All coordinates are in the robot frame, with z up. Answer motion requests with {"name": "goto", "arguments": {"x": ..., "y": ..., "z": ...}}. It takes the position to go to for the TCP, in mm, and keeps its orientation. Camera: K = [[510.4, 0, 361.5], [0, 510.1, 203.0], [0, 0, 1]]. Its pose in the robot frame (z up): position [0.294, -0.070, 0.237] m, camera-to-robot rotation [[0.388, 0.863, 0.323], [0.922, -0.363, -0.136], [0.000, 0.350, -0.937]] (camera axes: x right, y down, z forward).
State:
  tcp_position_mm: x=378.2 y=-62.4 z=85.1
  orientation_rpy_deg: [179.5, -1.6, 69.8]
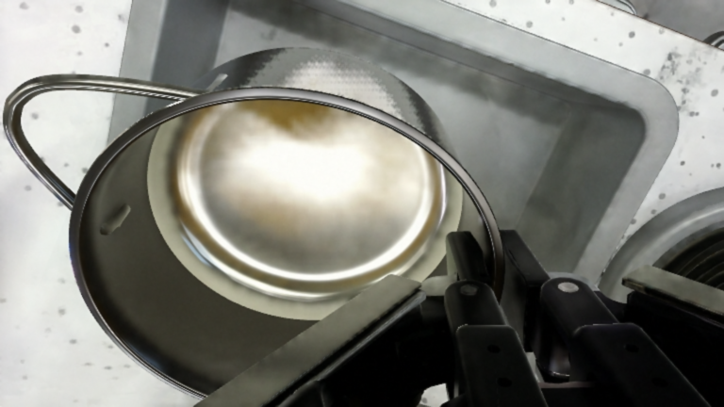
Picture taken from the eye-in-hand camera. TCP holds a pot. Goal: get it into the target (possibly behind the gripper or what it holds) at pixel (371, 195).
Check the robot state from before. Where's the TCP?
x=378.2 y=-62.4 z=85.1
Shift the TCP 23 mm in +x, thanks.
{"name": "goto", "arguments": {"x": 401.2, "y": -62.4, "z": 85.1}}
